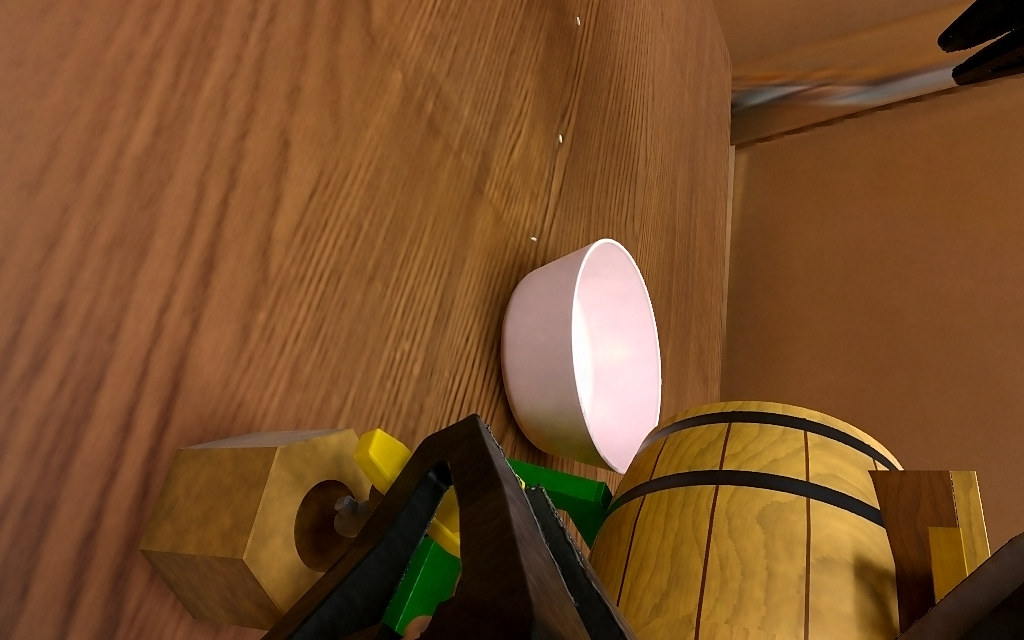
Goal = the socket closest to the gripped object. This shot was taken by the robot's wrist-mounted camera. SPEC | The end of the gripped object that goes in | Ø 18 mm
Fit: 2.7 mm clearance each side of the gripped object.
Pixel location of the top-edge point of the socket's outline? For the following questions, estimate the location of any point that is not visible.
[333, 479]
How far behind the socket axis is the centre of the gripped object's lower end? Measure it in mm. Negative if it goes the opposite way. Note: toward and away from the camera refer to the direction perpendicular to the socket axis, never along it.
1.5
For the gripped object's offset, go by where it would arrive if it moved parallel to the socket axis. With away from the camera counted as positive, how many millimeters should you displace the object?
-1.5 mm
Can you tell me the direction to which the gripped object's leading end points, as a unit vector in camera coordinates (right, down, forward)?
[-0.83, 0.35, 0.44]
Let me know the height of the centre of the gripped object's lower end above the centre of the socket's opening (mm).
3.2
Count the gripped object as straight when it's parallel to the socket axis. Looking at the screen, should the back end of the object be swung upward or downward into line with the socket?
downward
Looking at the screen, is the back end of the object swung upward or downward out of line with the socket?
upward
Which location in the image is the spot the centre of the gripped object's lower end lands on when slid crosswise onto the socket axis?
[337, 525]
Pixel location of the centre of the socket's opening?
[328, 525]
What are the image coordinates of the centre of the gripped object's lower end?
[341, 524]
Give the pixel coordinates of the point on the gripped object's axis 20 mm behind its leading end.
[398, 506]
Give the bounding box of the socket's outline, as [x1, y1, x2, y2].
[294, 479, 358, 572]
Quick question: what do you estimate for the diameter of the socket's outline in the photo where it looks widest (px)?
93
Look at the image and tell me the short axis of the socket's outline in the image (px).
63
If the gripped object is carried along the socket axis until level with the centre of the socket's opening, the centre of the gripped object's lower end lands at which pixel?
[332, 523]
